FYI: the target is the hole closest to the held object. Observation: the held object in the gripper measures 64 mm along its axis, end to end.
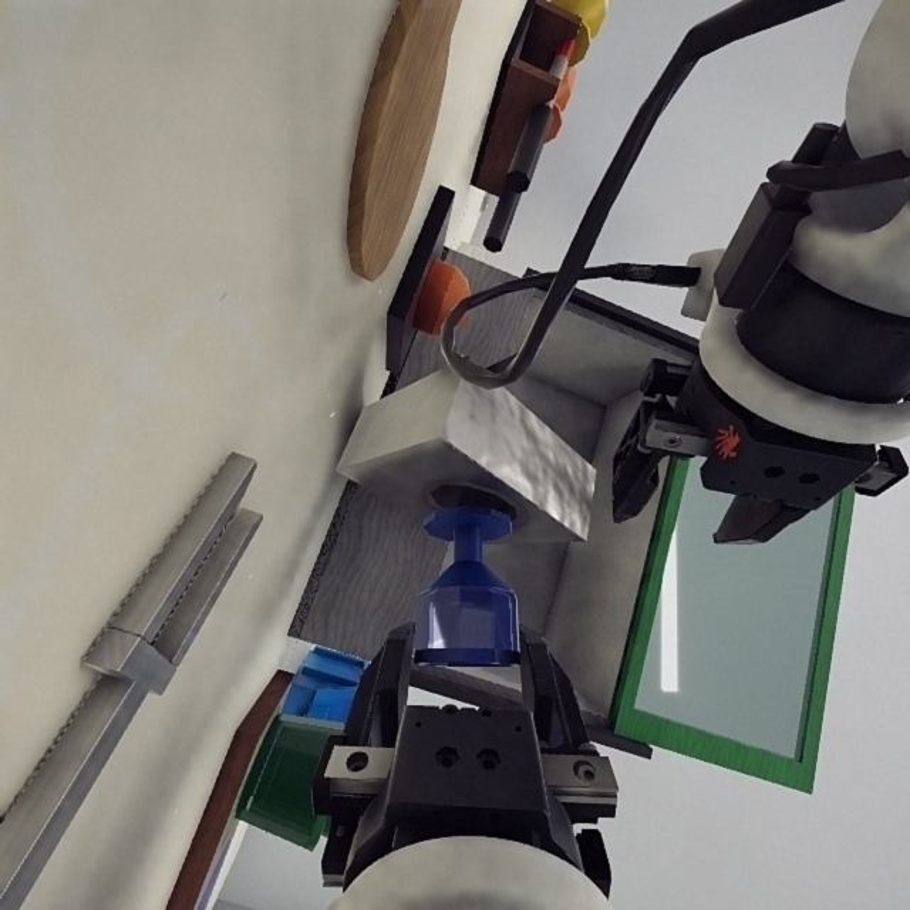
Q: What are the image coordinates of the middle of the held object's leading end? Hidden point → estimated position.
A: [468, 522]
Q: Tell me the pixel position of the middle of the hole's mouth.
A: [473, 505]
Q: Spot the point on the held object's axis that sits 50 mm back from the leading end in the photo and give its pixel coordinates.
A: [468, 629]
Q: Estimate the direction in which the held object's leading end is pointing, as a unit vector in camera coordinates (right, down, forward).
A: [0.02, -0.88, 0.47]
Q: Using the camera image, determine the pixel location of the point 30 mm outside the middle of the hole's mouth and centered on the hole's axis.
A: [457, 563]
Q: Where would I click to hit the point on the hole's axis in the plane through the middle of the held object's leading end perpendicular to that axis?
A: [469, 520]
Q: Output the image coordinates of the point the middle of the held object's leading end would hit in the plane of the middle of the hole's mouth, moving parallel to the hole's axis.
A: [472, 507]
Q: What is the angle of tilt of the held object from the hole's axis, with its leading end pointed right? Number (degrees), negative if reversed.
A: -14
